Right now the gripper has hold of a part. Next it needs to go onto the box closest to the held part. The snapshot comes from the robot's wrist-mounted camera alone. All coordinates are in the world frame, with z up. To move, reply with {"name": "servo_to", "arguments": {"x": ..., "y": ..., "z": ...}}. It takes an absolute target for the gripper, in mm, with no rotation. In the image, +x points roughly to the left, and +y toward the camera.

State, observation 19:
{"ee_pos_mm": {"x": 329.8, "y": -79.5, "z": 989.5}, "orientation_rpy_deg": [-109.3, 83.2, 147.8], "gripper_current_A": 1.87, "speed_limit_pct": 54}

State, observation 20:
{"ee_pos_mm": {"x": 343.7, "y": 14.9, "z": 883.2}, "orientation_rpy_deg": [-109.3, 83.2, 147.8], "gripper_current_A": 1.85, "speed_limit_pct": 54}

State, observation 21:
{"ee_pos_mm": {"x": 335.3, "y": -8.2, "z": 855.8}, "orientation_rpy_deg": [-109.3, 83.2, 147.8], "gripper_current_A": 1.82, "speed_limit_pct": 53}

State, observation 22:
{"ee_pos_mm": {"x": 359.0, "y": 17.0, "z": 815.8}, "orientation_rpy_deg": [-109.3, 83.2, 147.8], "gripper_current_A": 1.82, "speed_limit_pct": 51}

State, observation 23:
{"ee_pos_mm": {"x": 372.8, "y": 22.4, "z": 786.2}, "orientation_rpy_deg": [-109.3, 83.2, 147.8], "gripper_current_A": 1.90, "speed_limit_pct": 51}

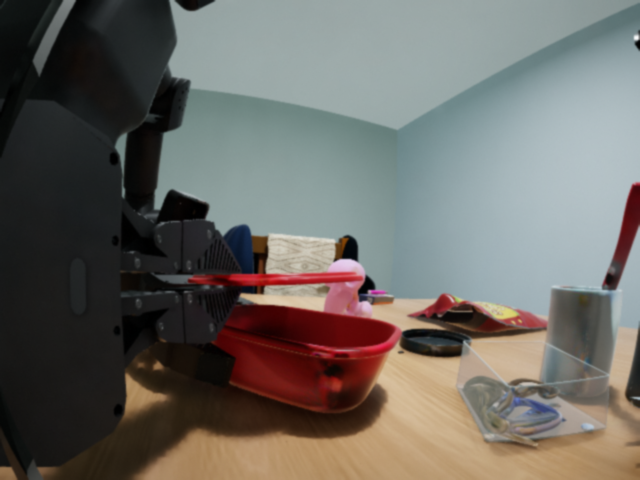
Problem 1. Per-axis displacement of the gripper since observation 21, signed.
{"x": 37.5, "y": 30.6, "z": -69.6}
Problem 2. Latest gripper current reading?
1.90 A
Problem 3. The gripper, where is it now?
{"x": 372.8, "y": 22.4, "z": 786.2}
